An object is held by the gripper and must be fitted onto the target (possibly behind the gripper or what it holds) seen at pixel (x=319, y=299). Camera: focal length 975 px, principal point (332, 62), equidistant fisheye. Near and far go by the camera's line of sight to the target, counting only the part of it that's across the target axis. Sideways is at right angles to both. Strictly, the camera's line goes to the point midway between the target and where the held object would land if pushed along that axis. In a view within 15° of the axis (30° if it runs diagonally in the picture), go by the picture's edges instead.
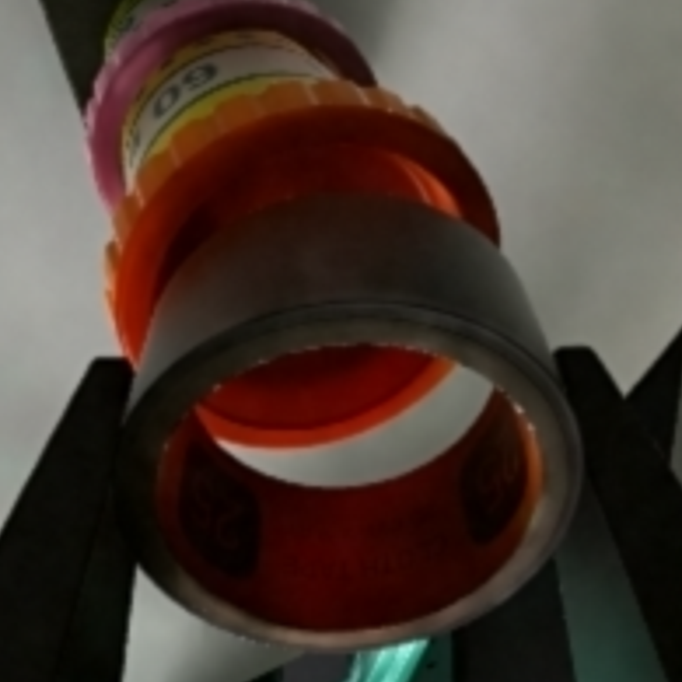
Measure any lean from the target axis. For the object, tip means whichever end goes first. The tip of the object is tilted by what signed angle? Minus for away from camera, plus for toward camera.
-10°

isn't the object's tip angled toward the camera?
no

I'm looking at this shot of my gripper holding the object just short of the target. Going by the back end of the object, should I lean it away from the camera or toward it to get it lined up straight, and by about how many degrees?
Away from the camera, 10°

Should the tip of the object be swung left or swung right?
It should be swung left.

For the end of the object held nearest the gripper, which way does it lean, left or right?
left

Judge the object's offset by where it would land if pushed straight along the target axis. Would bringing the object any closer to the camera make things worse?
No

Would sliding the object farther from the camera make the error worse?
Yes
